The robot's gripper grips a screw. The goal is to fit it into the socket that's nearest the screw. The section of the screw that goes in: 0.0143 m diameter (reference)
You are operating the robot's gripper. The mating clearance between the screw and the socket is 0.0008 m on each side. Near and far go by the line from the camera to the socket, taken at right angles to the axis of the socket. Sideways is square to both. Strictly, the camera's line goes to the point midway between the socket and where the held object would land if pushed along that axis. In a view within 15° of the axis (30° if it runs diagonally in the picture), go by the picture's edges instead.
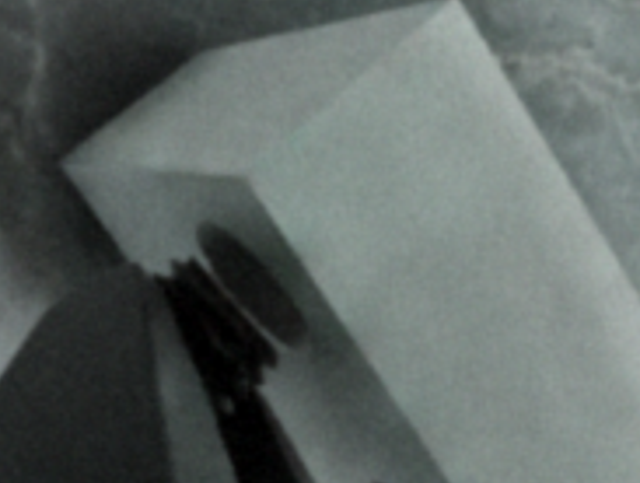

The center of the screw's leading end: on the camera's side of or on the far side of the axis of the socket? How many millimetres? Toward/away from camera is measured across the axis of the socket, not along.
Camera's side, 2 mm

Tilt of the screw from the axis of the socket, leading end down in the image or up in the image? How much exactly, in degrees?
0 deg

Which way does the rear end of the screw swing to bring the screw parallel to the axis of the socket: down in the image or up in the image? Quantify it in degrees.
0 deg

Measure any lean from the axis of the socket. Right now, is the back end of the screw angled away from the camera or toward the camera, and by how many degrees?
Away from the camera, 15 degrees

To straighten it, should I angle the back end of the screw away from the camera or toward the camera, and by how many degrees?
Toward the camera, 15 degrees
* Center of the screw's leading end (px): [237, 304]
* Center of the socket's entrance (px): [251, 286]
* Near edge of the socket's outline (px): [269, 270]
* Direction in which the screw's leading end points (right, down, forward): [0.75, -0.66, 0.04]
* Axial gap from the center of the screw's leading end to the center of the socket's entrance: 3 mm
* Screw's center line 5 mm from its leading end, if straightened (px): [197, 339]
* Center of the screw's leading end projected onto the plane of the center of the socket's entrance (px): [258, 285]
